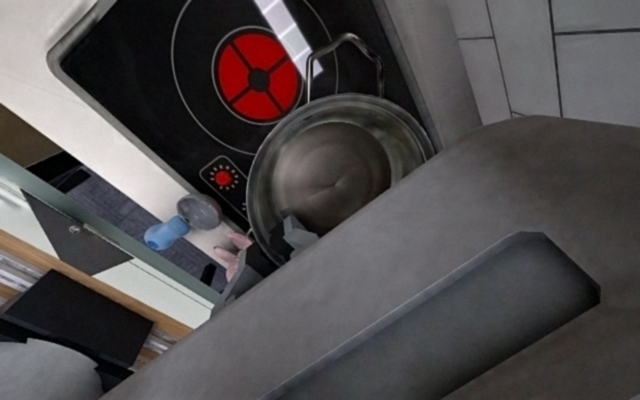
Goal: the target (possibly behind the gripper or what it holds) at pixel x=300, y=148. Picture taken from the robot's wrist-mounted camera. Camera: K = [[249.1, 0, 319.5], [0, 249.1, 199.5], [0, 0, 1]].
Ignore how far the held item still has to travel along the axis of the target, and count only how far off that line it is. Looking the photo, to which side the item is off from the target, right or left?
Right
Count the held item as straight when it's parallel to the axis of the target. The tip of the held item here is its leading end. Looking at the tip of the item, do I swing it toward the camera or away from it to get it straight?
Toward
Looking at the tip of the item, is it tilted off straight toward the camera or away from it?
Away
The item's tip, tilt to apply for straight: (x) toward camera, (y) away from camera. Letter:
x
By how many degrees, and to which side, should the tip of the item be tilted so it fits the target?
8° to the right
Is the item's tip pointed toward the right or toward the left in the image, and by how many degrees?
Toward the left, 8°
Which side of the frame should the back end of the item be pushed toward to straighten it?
Left
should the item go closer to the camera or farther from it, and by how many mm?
closer to the camera, 8 mm
